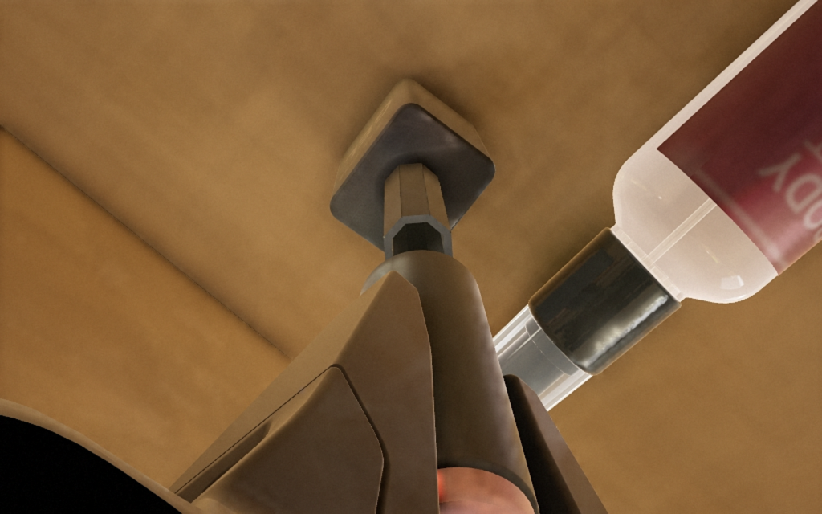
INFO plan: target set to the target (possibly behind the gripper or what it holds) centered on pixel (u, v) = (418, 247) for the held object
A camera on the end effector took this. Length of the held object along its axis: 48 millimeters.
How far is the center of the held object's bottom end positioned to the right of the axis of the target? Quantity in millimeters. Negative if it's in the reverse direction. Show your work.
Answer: Leading end at [420, 305], target at [418, 247]
Gap along the axis ≈ 31.6 mm
Pushed straight on, it lands at [413, 234]
Its miss has a component of 3.3 px to the left
Scale that way ≈ 5.62 px/mm
Offset = 3.3 / 5.62 = 0.6 mm
=> -0.6

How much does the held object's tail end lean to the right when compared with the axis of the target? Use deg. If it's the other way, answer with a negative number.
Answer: 1

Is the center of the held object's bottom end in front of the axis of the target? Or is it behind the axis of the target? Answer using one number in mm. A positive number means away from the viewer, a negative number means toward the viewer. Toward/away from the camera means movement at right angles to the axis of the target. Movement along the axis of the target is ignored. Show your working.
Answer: Leading end at [420, 305], target at [418, 247]
Gap along the axis ≈ 31.6 mm
Pushed straight on, it lands at [413, 234]
Its miss has a component of 13.4 px toward the viewer
Scale that way ≈ 5.33 px/mm
Offset = 13.4 / 5.33 = 2.5 mm
=> -2.5

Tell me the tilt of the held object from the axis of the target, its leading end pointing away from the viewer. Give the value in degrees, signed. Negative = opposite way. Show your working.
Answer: If it were straight, the held object would be seen about 24° from end-on
It's seen about 29° from end-on
Its tail end leans 29 - 24 = 5° away from the viewer, so its leading end points toward the viewer
=> -5
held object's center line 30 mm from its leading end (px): [439, 441]
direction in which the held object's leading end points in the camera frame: [-0.06, -0.42, 0.91]
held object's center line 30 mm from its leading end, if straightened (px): [430, 420]
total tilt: 5 degrees
